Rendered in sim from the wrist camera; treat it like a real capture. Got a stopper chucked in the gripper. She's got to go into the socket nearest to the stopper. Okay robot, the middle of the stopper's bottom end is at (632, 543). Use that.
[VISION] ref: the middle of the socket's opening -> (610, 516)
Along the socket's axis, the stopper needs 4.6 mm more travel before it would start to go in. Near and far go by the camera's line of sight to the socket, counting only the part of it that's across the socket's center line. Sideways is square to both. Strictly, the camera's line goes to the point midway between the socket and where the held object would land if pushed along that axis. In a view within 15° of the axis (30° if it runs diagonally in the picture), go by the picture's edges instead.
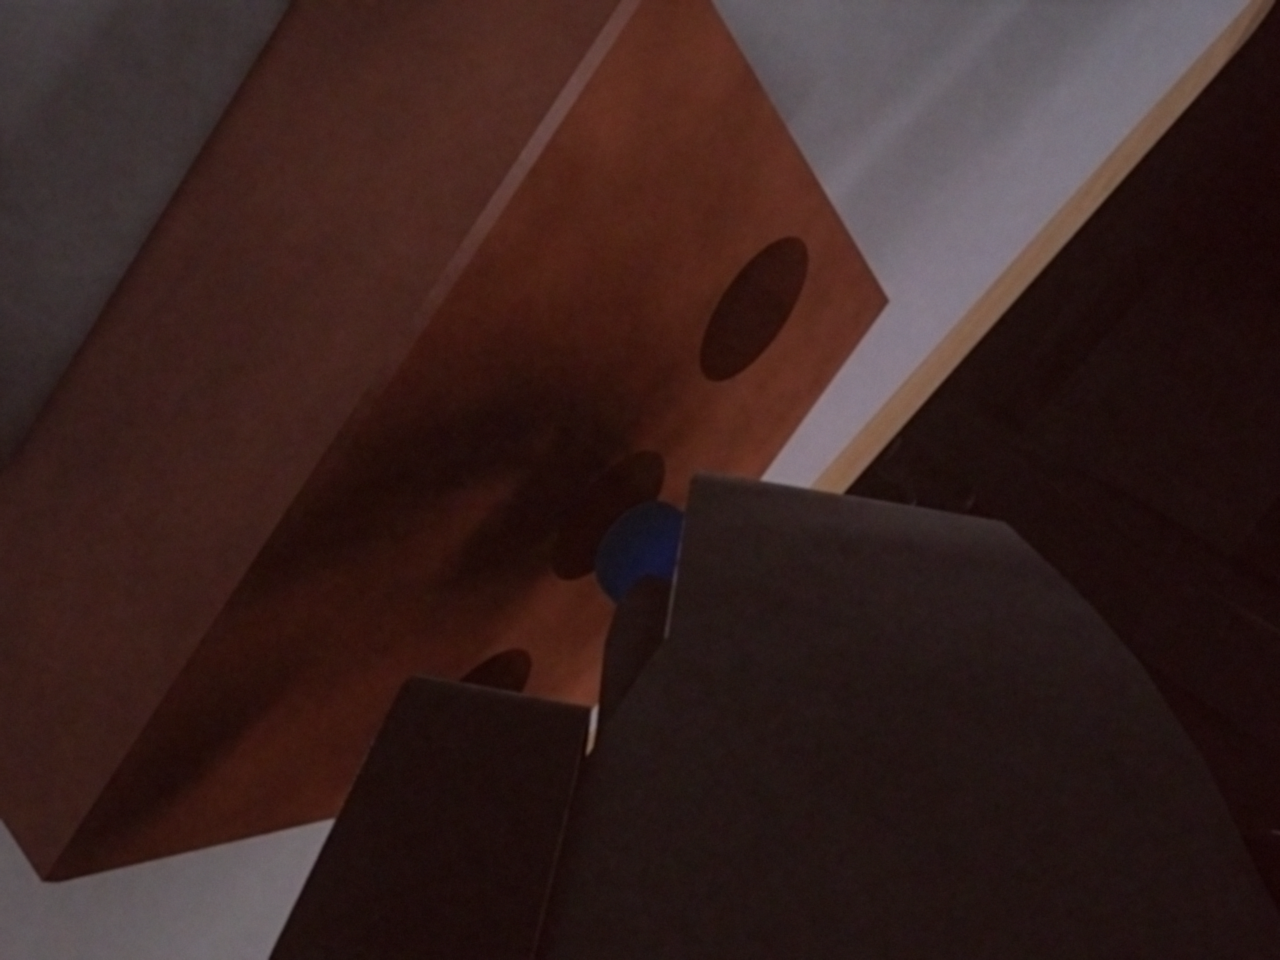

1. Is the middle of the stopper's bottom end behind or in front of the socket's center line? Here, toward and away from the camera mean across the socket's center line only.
in front
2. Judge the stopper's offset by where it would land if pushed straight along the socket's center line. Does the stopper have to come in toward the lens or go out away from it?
out
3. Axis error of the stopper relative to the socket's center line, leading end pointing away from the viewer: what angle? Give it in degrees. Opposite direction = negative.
+11
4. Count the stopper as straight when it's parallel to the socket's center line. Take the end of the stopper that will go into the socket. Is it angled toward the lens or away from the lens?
Away from the lens
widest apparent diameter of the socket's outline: 160 px
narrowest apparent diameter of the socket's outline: 65 px
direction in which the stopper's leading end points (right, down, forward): [-0.65, -0.49, 0.58]
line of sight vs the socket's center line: 66°
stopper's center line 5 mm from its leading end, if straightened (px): (667, 572)
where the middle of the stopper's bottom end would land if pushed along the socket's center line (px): (601, 517)
